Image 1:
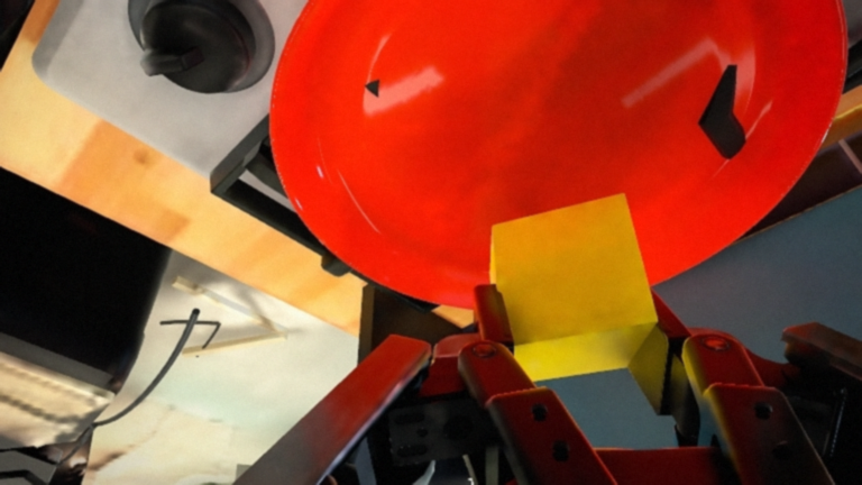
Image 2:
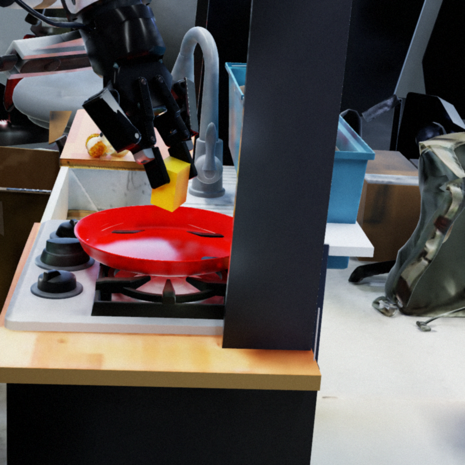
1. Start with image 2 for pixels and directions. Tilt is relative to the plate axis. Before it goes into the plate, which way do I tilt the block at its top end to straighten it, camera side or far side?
Far side

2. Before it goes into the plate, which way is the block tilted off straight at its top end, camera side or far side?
Camera side

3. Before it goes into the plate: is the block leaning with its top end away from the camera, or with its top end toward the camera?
toward

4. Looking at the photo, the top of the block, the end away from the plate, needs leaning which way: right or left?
left

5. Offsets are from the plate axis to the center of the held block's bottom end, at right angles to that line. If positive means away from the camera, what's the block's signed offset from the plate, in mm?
-2 mm

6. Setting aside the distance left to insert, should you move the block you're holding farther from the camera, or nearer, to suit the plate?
Farther
